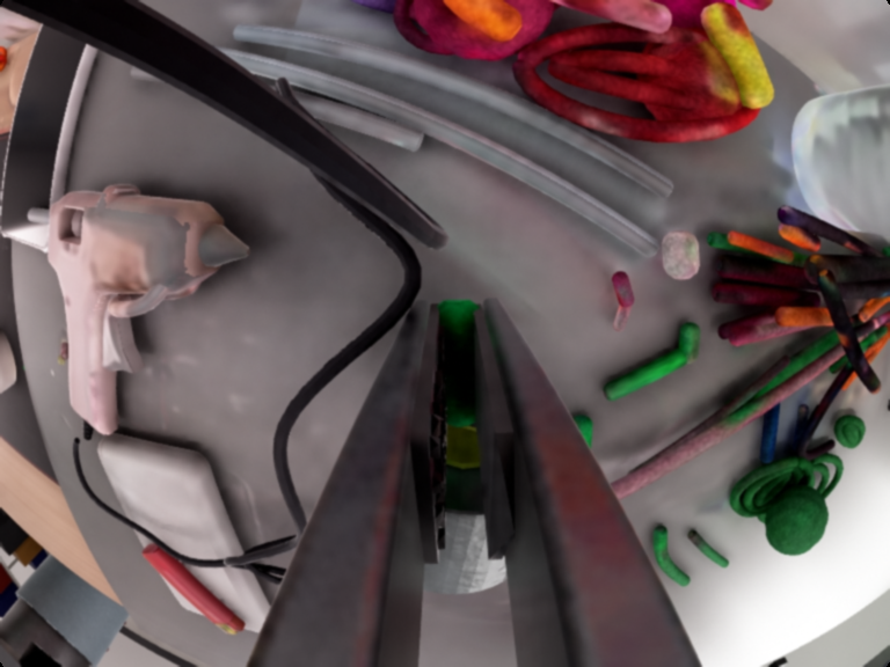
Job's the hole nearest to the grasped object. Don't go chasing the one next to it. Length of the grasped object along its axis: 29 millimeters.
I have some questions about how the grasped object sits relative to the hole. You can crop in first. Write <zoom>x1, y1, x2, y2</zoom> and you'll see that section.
<zoom>310, 220, 600, 510</zoom>
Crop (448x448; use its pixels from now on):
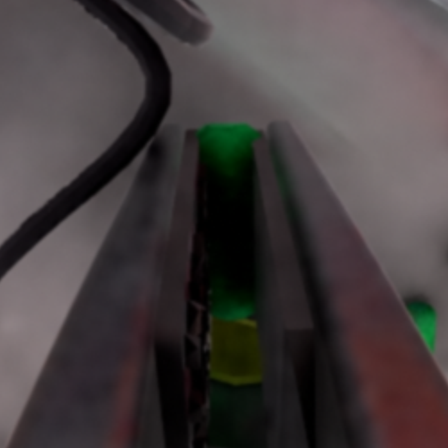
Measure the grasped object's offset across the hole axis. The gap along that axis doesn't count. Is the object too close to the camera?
Yes.
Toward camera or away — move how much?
3 mm away from the camera.
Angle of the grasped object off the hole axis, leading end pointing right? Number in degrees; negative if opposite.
10
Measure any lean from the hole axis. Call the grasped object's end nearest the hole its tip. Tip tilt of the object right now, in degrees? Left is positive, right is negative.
-10°
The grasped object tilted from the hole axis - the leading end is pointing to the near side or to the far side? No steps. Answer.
Near side
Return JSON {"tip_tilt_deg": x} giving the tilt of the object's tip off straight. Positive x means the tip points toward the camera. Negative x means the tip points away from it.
{"tip_tilt_deg": 6}
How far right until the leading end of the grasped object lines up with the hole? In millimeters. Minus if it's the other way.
1
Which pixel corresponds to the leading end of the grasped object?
(230, 312)
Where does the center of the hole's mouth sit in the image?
(232, 346)
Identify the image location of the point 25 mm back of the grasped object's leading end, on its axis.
(226, 149)
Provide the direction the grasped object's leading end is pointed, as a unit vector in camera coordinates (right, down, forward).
[0.03, 0.98, 0.17]
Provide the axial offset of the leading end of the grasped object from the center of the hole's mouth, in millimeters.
8 mm
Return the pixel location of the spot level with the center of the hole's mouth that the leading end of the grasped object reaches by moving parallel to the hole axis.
(223, 354)
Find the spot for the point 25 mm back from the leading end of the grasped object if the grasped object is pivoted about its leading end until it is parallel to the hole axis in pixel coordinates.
(256, 155)
